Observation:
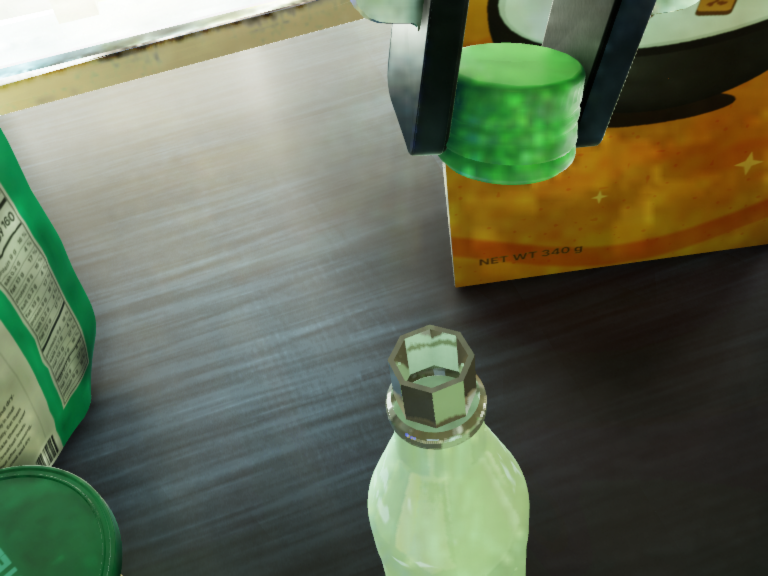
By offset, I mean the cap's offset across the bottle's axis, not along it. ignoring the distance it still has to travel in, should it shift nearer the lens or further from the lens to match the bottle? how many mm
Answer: nearer the lens, 3.1 mm
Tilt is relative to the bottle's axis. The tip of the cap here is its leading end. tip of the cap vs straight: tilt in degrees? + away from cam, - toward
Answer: -12°
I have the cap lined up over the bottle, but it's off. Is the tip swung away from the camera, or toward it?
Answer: Toward the camera.
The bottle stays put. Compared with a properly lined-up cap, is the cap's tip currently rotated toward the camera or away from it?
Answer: The tip is rotated 12° toward the camera.
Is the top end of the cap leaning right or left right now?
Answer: Right
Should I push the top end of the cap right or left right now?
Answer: Left
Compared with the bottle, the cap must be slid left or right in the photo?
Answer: Left
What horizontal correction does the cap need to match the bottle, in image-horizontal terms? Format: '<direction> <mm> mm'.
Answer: left 17.7 mm
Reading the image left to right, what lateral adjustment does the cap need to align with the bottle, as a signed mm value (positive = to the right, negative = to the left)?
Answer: -17.7 mm
